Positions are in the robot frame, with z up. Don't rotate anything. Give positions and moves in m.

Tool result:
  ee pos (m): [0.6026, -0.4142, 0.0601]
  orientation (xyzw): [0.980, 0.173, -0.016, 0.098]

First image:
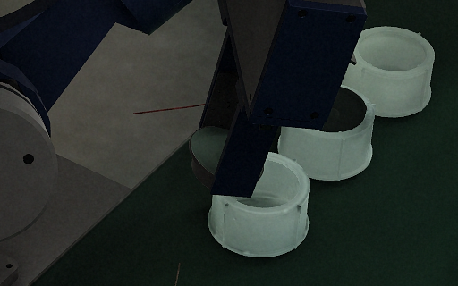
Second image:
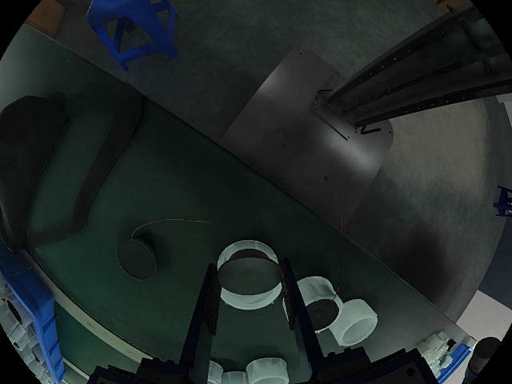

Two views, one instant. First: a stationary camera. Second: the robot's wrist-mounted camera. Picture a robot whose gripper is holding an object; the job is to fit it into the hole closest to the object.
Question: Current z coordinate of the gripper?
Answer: 0.0601 m
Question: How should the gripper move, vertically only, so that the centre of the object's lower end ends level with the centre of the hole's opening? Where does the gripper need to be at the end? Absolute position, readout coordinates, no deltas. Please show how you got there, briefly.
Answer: Now at [0.6026, -0.4142, 0.0601]
Move by [0.0000, 0.0000, -0.0052]
x: 0.6026 + 0.0000 = 0.6026
y: -0.4142 + 0.0000 = -0.4142
z: 0.0601 - 0.0052 = 0.0549
Final answer: [0.6026, -0.4142, 0.0549]
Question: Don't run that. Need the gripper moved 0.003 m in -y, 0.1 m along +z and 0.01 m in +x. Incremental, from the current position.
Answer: [0.0100, -0.0030, 0.1000]
